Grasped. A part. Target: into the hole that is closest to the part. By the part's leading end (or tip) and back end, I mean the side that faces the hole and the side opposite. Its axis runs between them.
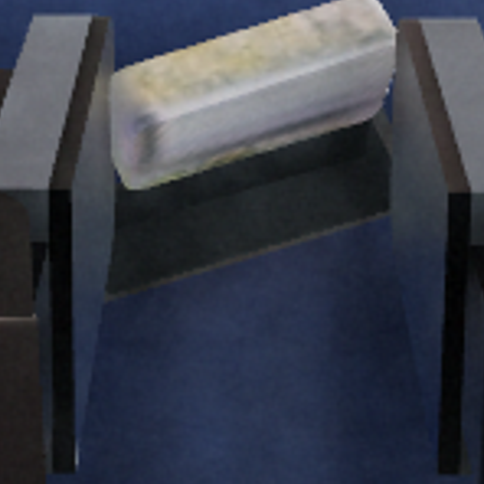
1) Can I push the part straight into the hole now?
No. Twist the part 3 degrees clockwise, as seen from its back end. Then push it straight in.
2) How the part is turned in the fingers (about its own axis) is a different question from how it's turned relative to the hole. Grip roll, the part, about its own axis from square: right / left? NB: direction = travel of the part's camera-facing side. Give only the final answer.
right
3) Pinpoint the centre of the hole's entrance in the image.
(243,202)
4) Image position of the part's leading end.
(247,133)
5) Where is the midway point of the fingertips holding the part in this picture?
(254,151)
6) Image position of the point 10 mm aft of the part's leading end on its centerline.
(251,65)
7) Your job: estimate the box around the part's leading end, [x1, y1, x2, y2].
[108, 68, 383, 203]
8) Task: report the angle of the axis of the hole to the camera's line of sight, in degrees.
34 degrees
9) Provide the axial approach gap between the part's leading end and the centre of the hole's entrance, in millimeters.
10.9 mm
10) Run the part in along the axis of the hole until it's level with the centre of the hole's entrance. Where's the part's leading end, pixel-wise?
(243,201)
